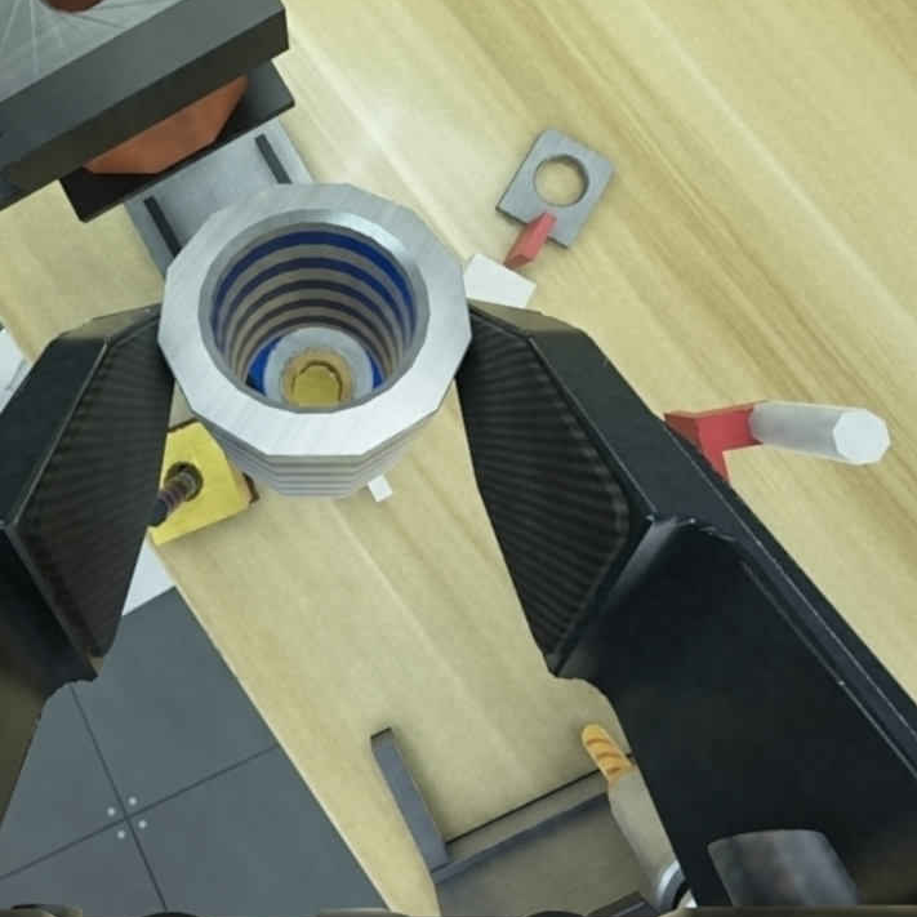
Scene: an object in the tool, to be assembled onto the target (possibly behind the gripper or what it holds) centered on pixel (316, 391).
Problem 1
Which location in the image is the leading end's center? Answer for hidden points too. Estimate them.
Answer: (313, 392)
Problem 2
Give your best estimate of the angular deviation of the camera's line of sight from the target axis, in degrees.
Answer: 4°
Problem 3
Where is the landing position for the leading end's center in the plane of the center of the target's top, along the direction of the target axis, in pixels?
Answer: (314, 389)
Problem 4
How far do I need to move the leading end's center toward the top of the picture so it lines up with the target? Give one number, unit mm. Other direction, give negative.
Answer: -0.3
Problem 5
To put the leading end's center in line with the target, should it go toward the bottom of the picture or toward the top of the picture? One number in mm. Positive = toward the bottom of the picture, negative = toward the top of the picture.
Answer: +0.3
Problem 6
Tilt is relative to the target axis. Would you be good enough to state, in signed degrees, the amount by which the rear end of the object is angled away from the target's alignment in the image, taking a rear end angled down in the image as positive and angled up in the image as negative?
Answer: -22°
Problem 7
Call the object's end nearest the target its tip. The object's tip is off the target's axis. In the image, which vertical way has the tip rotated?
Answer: Down
